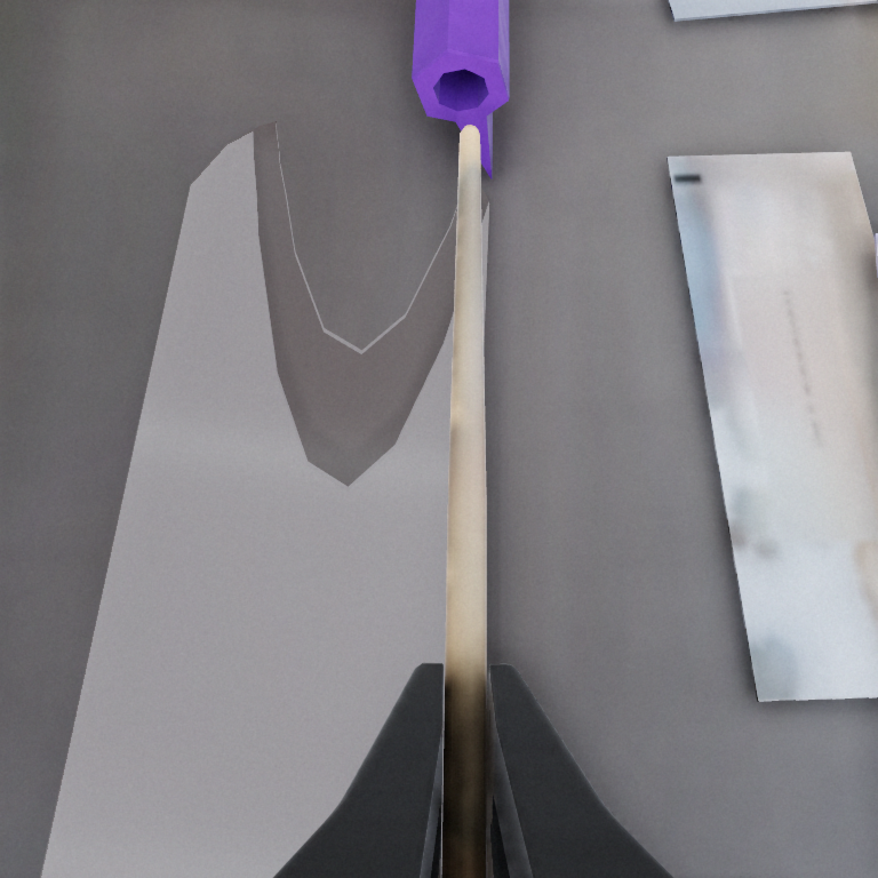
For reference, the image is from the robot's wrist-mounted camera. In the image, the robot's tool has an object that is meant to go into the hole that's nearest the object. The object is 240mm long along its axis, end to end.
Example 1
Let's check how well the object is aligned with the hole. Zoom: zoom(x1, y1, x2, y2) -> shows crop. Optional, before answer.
zoom(300, 10, 580, 290)
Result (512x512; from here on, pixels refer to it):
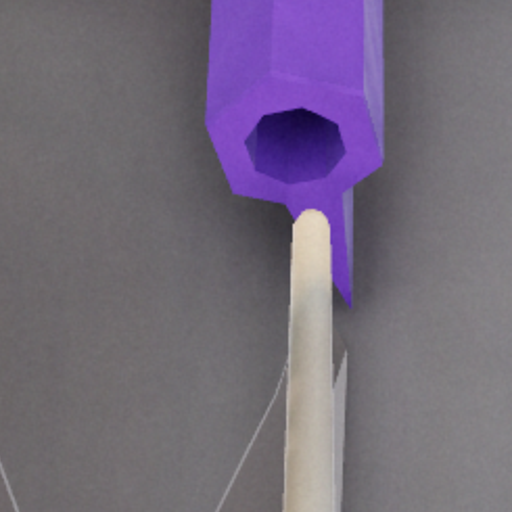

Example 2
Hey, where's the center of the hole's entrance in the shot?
[295, 147]

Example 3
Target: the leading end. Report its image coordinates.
[311, 217]

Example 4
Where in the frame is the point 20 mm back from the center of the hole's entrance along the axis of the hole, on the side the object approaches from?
[290, 335]

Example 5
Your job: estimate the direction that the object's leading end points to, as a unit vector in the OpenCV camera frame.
[0.02, -0.94, 0.35]

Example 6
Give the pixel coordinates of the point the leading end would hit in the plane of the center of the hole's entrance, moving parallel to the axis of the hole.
[312, 164]

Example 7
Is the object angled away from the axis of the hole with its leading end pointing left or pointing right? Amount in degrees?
Left, 0.6°

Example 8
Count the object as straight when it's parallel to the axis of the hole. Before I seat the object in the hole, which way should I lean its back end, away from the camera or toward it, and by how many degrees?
Toward the camera, by 2.8 degrees.

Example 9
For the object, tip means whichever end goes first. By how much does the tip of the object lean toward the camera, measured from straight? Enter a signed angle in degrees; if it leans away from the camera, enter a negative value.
2.8°

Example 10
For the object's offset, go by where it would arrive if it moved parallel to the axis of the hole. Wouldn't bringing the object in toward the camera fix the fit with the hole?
Yes

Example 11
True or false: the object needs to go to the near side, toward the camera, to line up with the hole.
True

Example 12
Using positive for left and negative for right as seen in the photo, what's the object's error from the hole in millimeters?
-2 mm

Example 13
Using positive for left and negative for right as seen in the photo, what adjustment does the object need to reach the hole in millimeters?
+2 mm

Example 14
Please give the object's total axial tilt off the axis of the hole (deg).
2.8°
